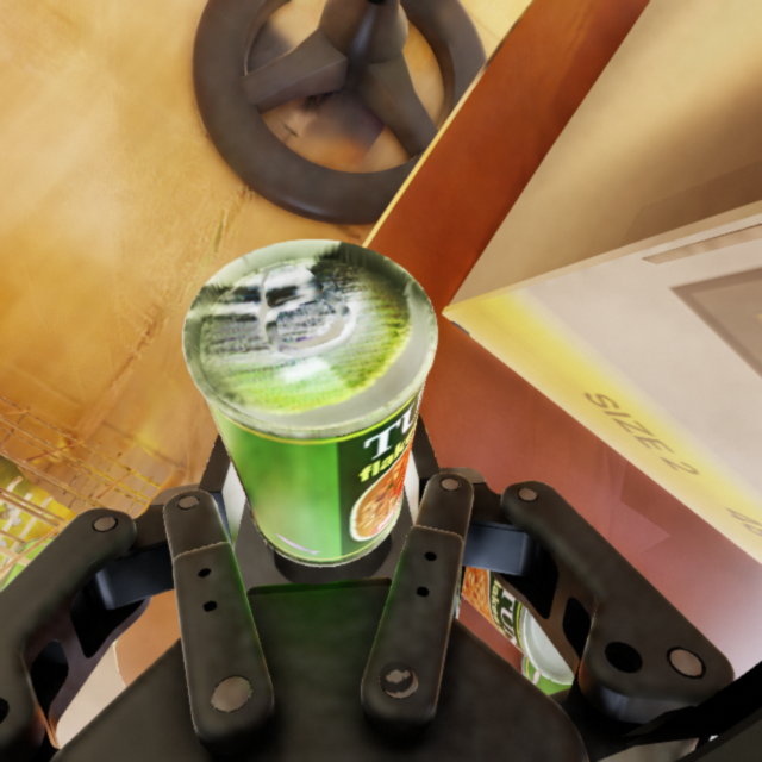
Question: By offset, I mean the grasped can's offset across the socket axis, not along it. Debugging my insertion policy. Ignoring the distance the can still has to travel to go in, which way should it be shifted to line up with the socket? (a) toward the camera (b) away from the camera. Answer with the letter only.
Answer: b

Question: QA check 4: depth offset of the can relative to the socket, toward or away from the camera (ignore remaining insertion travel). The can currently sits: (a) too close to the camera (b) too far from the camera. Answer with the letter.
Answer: a

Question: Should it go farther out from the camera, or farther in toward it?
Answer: Farther out from the camera, 2.7 mm.
